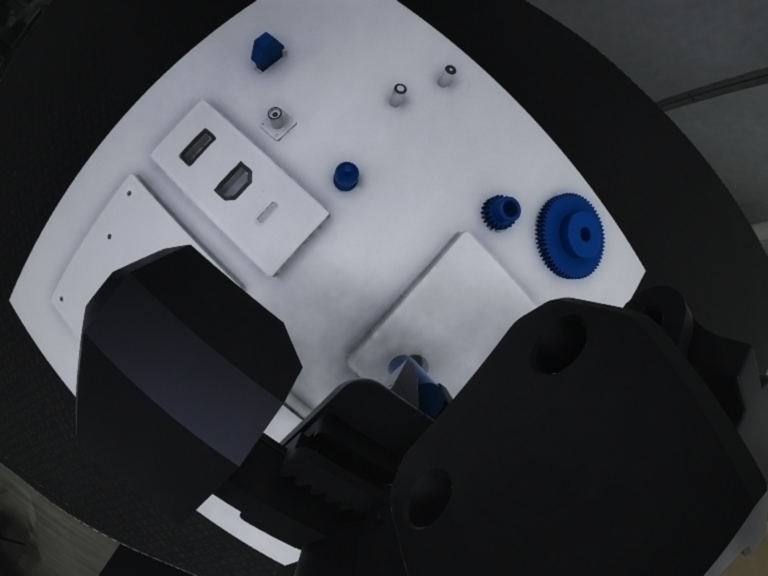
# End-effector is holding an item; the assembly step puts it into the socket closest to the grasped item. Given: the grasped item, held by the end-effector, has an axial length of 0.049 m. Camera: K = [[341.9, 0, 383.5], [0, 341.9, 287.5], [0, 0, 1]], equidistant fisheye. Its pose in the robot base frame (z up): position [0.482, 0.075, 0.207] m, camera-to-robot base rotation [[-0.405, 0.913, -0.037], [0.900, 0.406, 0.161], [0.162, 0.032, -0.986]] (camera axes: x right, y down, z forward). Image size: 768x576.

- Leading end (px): [402, 369]
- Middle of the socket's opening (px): [414, 368]
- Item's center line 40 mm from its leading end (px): [420, 394]
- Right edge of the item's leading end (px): [416, 368]
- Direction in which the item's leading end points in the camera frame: [-0.15, -0.05, 0.99]
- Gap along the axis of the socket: 12 mm
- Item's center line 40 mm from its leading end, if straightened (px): [422, 392]
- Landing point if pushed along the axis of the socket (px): [398, 363]

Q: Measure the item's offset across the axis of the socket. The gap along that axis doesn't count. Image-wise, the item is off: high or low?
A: High

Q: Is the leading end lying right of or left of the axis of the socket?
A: Left

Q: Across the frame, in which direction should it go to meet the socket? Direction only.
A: right

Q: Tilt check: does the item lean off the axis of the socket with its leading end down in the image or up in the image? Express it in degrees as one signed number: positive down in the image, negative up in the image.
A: -1

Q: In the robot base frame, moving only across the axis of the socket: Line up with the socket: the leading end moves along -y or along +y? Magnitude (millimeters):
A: +y, 10 mm

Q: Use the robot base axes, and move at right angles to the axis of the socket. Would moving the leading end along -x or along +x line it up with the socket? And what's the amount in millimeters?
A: -x, 1 mm

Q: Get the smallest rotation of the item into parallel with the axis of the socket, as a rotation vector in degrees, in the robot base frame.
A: [0, -1, 0]

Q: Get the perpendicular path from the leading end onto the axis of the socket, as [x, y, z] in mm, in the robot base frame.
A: [-0.9, 10.4, 0.0]
